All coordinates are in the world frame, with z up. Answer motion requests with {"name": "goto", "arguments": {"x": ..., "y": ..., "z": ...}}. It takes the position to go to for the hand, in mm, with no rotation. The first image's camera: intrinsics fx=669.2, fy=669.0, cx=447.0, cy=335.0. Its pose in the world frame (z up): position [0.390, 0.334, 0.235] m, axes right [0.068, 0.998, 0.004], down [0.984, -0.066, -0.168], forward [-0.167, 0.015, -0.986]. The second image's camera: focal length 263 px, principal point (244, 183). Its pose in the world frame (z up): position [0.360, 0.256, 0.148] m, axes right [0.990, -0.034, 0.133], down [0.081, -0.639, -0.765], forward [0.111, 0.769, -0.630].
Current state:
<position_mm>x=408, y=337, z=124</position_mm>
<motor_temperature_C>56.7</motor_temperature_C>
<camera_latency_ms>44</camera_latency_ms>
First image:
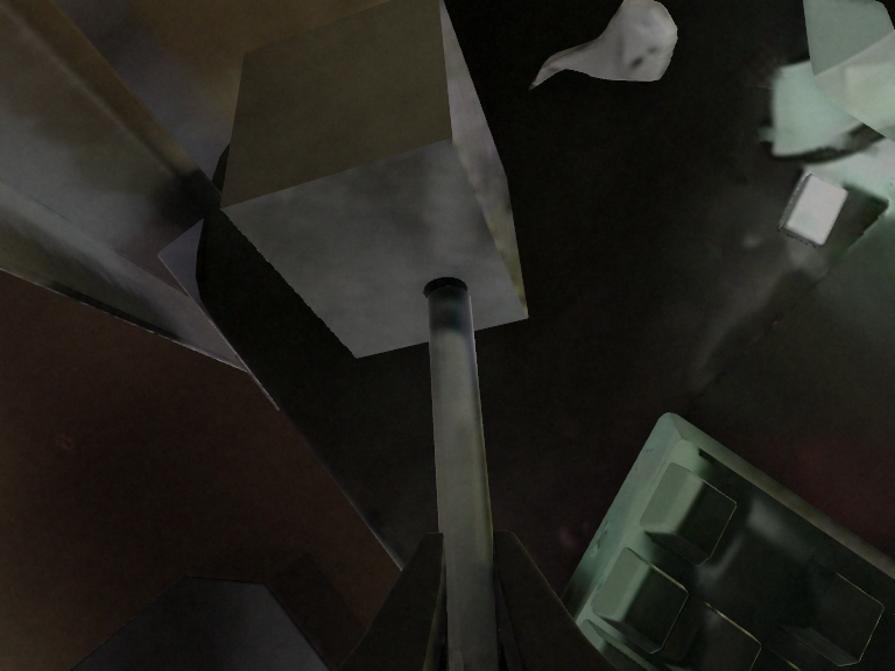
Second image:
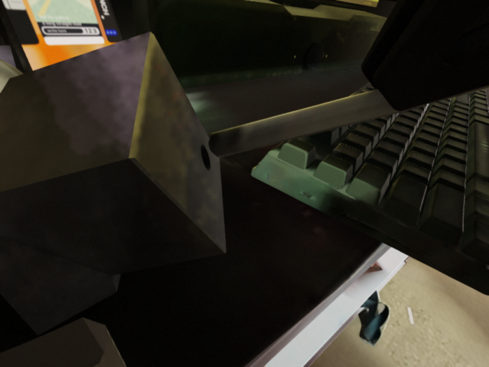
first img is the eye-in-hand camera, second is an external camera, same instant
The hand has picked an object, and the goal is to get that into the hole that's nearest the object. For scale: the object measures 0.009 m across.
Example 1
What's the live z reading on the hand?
124
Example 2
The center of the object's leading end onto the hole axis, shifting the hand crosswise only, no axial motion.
{"name": "goto", "arguments": {"x": 409, "y": 337, "z": 121}}
